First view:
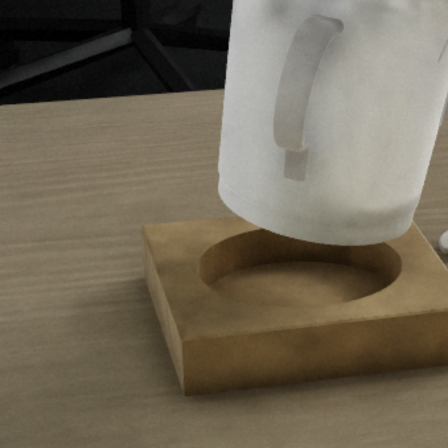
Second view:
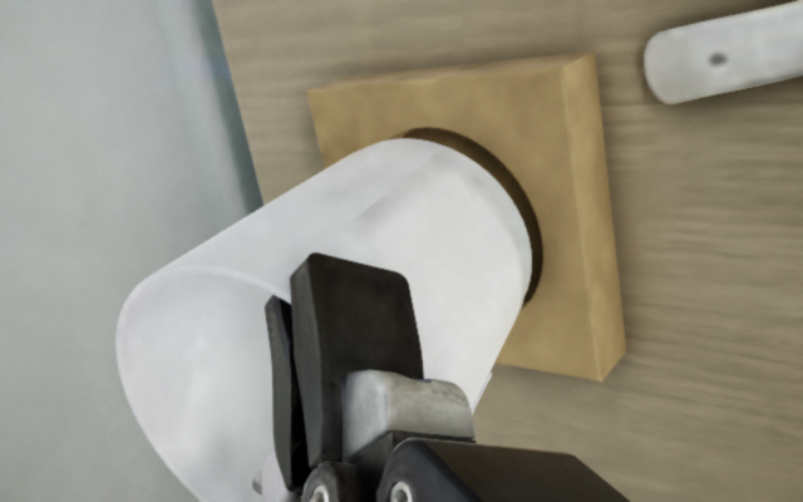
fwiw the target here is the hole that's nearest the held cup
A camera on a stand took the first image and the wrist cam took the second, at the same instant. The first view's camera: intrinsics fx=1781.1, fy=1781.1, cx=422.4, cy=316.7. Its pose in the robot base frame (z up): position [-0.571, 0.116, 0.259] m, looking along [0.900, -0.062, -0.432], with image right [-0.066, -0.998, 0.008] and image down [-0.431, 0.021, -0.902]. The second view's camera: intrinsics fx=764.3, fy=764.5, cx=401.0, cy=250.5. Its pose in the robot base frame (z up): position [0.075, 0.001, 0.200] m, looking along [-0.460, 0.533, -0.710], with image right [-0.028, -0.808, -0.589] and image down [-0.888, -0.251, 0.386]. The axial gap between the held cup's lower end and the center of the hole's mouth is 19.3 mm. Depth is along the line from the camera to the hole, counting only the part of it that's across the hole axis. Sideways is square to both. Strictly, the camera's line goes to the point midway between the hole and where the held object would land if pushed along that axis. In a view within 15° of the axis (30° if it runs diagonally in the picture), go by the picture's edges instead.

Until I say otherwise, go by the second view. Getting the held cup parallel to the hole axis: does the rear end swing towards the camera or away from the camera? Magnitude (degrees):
Away, 7 degrees

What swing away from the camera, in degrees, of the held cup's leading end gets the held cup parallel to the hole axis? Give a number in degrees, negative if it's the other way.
-7

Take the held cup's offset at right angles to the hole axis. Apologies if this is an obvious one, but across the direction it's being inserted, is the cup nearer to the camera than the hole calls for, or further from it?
nearer

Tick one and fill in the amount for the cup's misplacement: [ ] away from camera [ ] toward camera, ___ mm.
Toward camera, 8 mm

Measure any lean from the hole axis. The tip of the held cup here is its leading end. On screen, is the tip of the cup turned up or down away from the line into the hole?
up

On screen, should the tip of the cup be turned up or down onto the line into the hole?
down
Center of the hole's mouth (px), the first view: [300, 264]
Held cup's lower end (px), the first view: [315, 203]
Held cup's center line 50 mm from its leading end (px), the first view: [341, 60]
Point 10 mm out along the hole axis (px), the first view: [299, 236]
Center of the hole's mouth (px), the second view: [445, 231]
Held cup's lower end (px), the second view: [424, 243]
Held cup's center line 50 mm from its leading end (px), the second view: [337, 335]
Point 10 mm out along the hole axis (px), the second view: [427, 243]
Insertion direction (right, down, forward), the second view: [0.59, -0.39, 0.71]
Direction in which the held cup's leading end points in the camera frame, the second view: [0.43, -0.44, 0.78]
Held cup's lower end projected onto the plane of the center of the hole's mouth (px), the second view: [460, 219]
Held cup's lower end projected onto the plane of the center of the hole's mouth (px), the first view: [316, 257]

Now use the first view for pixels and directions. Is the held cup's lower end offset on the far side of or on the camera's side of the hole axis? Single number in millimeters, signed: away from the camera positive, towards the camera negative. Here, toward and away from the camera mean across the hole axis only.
+6

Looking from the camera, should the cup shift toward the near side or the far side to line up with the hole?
Near side
